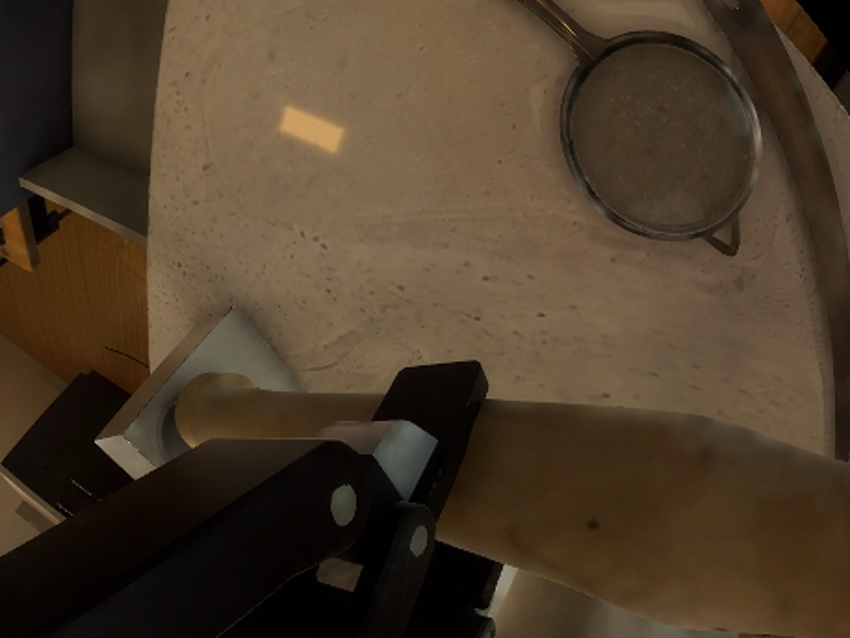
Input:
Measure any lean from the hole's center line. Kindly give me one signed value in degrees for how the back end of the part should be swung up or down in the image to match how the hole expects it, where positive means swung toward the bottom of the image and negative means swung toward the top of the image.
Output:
-11°

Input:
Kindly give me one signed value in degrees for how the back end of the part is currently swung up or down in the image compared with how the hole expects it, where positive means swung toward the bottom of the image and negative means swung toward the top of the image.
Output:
+11°

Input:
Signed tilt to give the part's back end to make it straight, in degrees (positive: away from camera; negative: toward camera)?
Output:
+10°

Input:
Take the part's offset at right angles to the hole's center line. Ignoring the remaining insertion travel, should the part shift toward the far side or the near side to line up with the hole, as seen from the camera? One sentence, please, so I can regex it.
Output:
It should shift toward the far side.

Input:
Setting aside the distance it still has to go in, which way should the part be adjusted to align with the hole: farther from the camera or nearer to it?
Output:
Farther

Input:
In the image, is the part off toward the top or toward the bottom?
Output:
Top

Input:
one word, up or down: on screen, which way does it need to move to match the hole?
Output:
down
